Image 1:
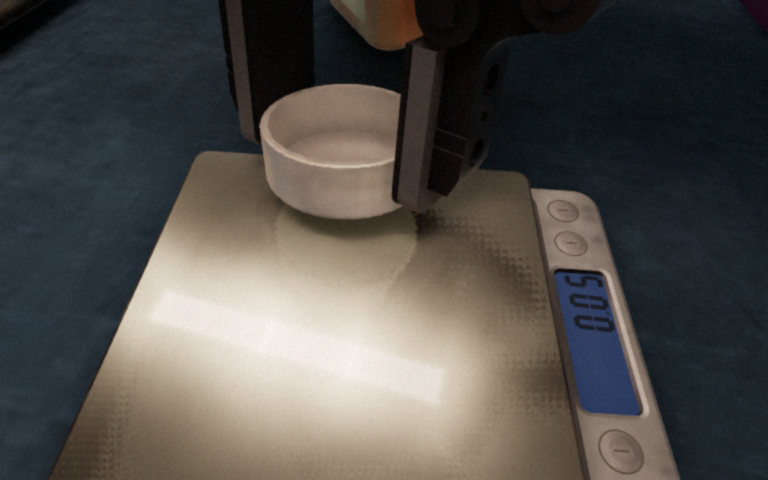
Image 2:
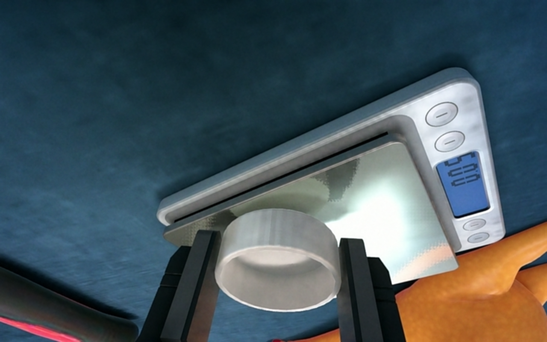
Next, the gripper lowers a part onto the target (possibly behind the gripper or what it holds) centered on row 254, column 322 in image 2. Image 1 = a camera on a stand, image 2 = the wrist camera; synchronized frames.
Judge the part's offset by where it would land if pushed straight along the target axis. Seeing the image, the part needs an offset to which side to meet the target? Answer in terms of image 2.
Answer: The right

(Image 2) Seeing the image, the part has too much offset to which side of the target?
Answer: The left

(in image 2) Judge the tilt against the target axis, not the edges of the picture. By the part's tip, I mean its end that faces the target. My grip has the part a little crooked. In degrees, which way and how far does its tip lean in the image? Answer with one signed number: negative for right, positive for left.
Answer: -4°

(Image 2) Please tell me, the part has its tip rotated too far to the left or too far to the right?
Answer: Too far to the right.

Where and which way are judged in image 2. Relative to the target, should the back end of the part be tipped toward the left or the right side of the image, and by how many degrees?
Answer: Toward the right side, 4 degrees

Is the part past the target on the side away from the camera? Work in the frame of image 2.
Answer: No

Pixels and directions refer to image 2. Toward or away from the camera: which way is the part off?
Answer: Toward the camera

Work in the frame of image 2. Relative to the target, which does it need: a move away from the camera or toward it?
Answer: away

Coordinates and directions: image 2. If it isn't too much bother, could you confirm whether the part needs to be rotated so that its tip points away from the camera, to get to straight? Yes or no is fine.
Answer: No

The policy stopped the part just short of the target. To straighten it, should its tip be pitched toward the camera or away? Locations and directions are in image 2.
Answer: Its tip should be pitched toward the camera.
